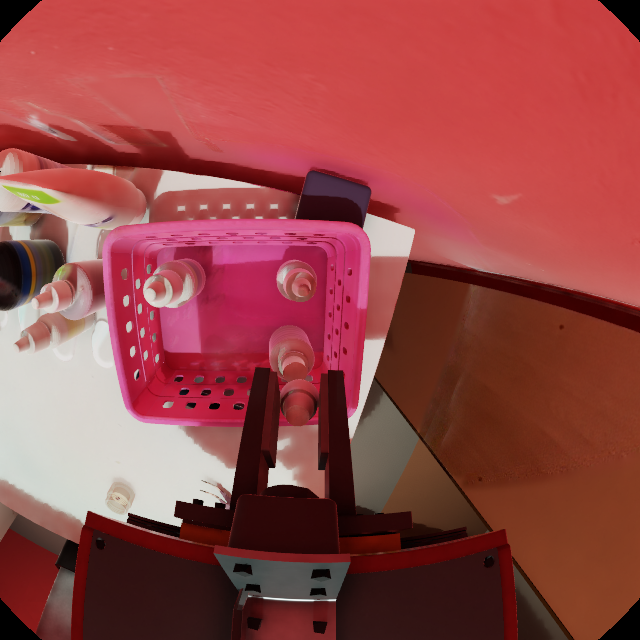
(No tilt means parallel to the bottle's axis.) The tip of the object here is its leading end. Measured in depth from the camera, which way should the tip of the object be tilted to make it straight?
Toward the camera

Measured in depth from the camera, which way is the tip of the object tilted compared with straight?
Away from the camera

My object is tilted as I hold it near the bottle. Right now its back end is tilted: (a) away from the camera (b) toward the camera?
b

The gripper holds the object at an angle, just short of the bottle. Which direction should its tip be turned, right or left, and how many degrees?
Left, 6 degrees

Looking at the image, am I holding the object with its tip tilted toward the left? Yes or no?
No

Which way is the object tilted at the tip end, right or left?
Right
